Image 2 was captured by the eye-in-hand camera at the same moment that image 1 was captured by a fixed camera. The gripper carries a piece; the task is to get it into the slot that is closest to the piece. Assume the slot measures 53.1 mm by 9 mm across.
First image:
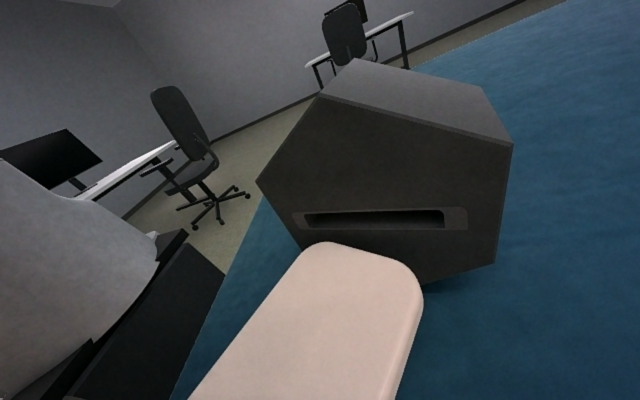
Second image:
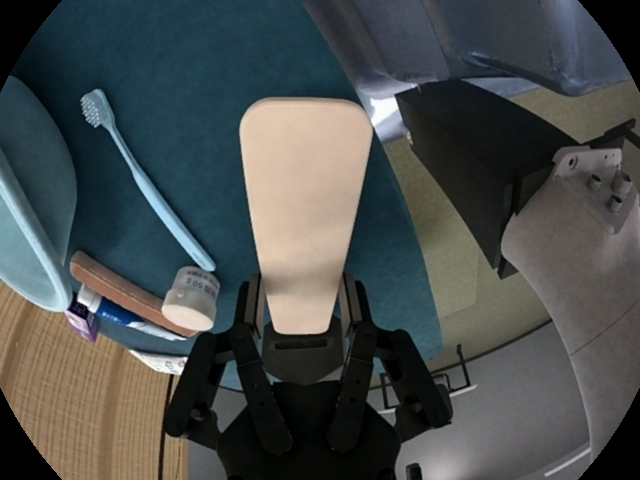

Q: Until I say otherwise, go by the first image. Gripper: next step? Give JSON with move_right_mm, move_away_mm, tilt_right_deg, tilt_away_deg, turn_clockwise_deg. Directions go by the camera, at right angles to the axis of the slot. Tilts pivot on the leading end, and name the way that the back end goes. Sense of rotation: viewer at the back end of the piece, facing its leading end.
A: {"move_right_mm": -2.1, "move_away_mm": -11.2, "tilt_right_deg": 15, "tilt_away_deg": -5, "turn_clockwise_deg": 2}
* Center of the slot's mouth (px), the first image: (364, 220)
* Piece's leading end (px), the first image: (362, 252)
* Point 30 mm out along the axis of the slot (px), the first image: (344, 296)
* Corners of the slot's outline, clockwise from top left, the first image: (301, 213), (443, 208), (445, 228), (310, 227)
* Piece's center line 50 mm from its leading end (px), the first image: (278, 396)
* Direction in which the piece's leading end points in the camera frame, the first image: [0.55, -0.64, 0.53]
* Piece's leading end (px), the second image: (301, 331)
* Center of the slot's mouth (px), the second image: (300, 344)
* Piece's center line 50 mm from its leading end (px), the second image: (301, 308)
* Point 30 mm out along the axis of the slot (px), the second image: (291, 333)
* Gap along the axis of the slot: 0.71 cm
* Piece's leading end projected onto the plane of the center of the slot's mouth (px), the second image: (303, 334)
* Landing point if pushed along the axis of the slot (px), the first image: (365, 238)
